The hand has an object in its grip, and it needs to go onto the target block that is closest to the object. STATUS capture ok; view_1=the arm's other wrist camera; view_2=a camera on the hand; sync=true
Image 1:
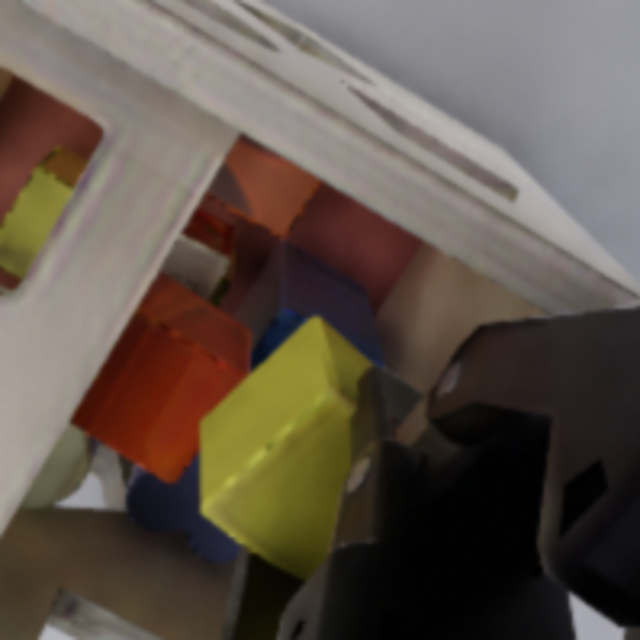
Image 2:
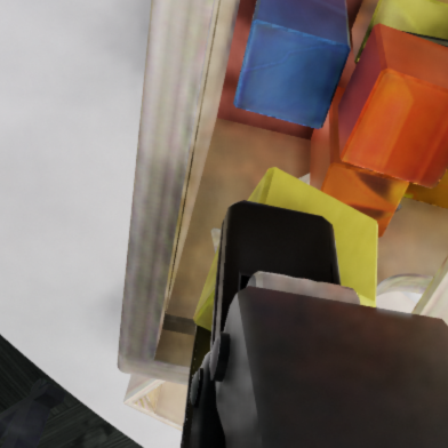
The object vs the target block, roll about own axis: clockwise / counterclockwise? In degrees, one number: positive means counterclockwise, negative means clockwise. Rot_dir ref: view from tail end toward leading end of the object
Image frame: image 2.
-13

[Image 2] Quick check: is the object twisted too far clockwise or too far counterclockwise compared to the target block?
clockwise

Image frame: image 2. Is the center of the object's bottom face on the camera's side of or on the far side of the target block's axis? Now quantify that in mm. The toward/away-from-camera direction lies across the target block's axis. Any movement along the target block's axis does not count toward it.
far side, 16.0 mm

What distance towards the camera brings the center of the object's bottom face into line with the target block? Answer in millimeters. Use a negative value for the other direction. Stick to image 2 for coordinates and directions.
+16.0

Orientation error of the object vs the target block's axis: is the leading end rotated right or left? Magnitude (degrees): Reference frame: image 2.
right, 5 deg

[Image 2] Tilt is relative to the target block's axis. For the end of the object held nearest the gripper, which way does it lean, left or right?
left

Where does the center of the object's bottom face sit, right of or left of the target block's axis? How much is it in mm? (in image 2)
right, 4.5 mm

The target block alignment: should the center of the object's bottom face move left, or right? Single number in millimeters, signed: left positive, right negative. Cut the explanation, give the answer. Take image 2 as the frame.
+4.5

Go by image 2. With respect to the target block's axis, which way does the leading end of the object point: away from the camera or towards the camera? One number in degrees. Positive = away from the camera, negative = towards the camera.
+2

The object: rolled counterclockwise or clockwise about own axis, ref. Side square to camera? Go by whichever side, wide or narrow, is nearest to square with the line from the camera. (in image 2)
clockwise
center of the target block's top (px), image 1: (302, 389)
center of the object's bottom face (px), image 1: (313, 417)
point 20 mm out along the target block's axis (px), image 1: (304, 427)
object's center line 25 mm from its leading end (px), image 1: (330, 494)
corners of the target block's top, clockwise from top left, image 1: (282, 306), (390, 370), (322, 467), (215, 407)
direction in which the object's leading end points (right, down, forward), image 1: [-0.11, -0.34, 0.93]
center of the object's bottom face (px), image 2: (295, 232)
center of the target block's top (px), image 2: (289, 79)
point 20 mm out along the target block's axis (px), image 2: (286, 114)
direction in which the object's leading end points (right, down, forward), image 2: [0.15, -0.62, 0.77]
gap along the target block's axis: 49.7 mm
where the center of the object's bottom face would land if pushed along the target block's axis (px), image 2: (301, 126)
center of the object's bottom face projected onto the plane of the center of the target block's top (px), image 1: (307, 322)

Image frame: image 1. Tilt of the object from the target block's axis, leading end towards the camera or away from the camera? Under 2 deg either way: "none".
towards

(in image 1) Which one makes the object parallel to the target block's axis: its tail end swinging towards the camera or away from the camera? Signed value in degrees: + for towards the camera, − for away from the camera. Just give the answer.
+4
